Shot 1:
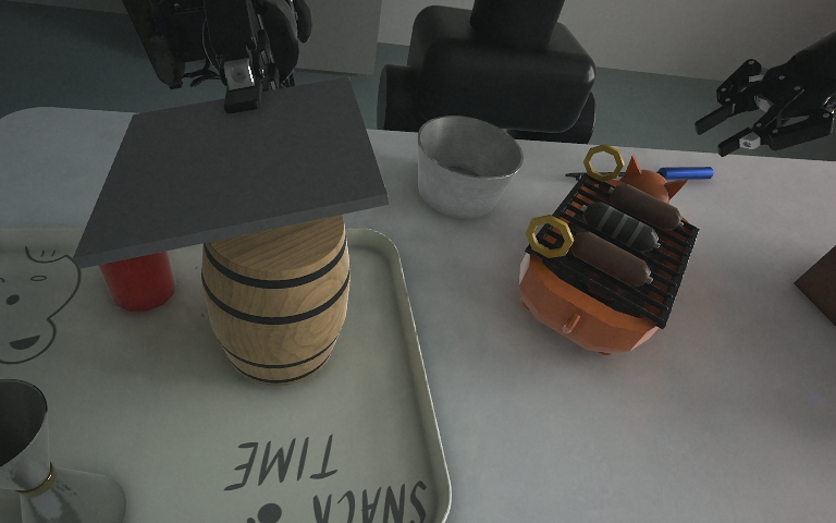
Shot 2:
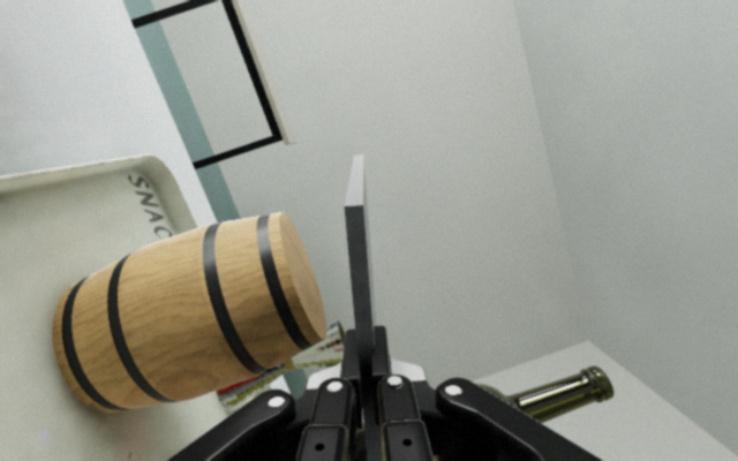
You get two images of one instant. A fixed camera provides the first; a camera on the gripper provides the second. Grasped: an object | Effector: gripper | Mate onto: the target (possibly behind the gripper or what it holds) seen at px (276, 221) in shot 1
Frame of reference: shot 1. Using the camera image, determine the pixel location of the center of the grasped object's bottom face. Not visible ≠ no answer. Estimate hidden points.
[244, 158]
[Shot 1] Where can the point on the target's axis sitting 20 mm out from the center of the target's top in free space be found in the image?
[275, 194]
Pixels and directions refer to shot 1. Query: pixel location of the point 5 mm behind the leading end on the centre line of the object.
[241, 150]
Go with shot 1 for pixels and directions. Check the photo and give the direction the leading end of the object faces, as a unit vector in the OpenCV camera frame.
[0.08, 0.72, 0.69]
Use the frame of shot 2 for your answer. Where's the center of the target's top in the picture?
[304, 274]
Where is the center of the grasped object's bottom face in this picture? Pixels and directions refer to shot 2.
[361, 299]
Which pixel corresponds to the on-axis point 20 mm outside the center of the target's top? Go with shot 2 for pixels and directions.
[336, 263]
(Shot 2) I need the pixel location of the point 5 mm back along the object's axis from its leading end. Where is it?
[370, 298]
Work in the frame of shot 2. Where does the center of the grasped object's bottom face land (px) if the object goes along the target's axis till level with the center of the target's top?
[313, 315]
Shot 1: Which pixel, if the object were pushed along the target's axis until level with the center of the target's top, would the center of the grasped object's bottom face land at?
[247, 196]
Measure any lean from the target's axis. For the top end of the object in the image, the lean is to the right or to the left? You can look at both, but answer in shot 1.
left
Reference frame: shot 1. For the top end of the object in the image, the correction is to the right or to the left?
right
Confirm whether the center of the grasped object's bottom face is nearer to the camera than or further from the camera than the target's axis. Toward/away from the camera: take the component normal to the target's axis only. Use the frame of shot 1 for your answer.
further
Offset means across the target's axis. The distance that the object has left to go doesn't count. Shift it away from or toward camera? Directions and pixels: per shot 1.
Toward
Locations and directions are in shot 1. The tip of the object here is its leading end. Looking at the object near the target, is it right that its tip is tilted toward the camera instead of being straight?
Yes
